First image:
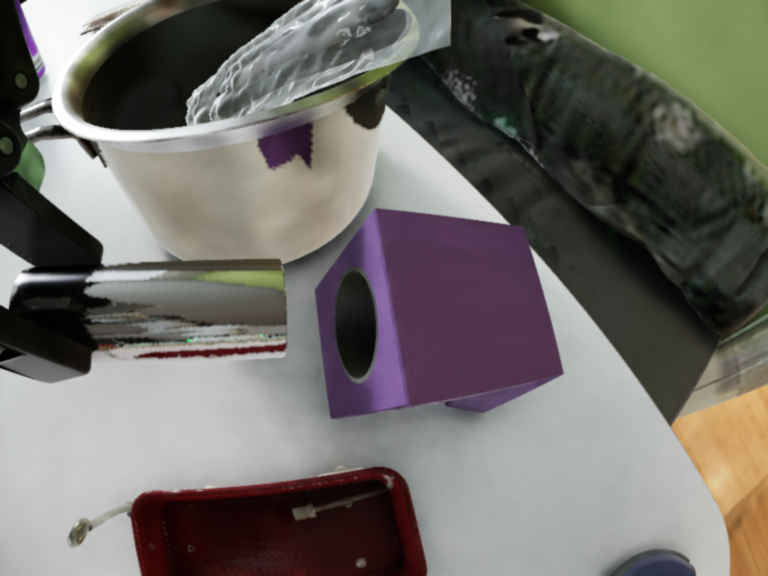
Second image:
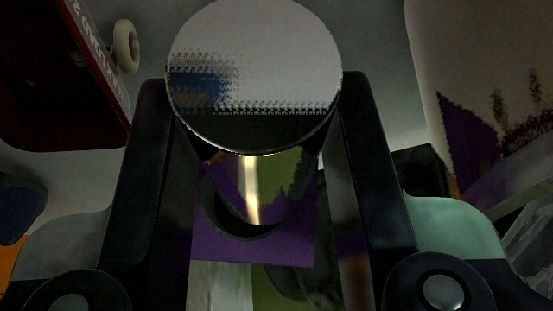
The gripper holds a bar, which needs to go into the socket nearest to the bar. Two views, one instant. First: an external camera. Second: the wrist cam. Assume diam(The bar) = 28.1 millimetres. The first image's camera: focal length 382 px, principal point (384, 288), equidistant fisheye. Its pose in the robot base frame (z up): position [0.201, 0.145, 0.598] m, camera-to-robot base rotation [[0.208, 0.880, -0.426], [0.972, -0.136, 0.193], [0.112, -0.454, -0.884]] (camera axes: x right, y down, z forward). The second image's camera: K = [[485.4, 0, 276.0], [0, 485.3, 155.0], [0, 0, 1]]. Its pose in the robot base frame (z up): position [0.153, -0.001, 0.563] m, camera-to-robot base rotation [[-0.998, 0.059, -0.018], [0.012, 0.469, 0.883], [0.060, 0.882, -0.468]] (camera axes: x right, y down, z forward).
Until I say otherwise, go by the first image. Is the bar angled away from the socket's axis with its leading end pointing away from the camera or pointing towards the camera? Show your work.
Leading end at (280, 307)
50 mm back along its center line: (111, 313)
If it were straight, that would be at (107, 308)
The difference has a component of 3.4 px away from the camera
At about 0.87 px/mm, that's 3.4 / 0.87 = 3.9 mm
Its back end leans asin(3.9 / 50) = 4° that way, so its leading end points towards the camera
=> Towards
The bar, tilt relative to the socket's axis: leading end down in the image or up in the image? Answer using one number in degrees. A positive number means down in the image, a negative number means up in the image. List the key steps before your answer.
Leading end at (280, 307)
50 mm back along its center line: (111, 313)
If it were straight, that would be at (107, 308)
The difference has a component of 4.8 px down in the image
At about 3.66 px/mm, that's 4.8 / 3.66 = 1.3 mm
Its back end leans asin(1.3 / 50) = 1° that way, so its leading end points up in the image
=> -1
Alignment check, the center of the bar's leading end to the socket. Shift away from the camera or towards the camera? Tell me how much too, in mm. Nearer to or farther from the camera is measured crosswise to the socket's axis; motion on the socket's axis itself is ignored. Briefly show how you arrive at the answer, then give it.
Leading end at (280, 307), socket at (353, 324)
Gap along the axis ≈ 20.9 mm
Pushed straight in, it lands at (349, 306)
Its miss has a component of 3.5 px away from the camera
Scale that way ≈ 1.21 px/mm
Offset = 3.5 / 1.21 = 2.9 mm
=> 2.9 mm towards
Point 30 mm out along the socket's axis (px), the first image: (251, 327)
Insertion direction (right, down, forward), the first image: [0.90, 0.00, 0.44]
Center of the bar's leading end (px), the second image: (262, 180)
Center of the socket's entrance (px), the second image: (246, 191)
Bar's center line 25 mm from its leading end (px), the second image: (261, 159)
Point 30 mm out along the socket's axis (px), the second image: (241, 179)
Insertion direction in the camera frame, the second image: [-0.01, 0.19, 0.98]
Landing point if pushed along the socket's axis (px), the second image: (264, 188)
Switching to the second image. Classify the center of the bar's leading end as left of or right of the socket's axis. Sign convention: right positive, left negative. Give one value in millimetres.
6.1
